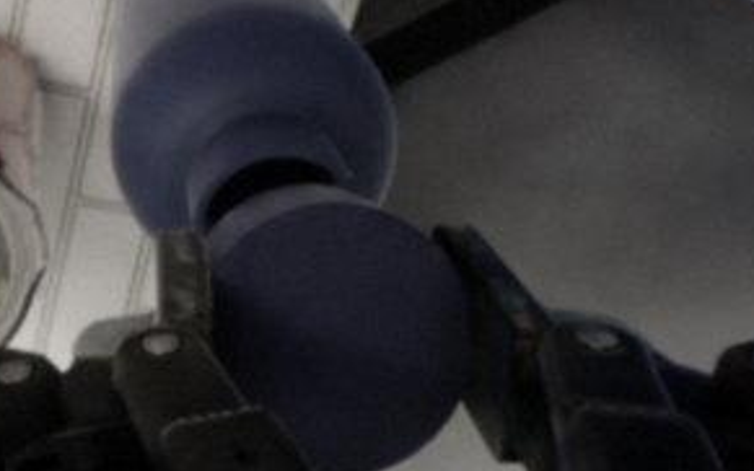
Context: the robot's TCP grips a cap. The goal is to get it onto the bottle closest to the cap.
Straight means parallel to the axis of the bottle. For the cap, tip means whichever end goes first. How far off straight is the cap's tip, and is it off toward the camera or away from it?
17°, away from the camera

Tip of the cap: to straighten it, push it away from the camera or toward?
Toward

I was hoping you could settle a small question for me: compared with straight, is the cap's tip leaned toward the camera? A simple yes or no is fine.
No

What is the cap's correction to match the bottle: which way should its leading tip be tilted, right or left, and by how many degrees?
Right, 5 degrees

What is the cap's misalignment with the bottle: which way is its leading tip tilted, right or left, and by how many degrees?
Left, 5 degrees

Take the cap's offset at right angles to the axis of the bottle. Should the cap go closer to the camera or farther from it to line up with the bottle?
Farther
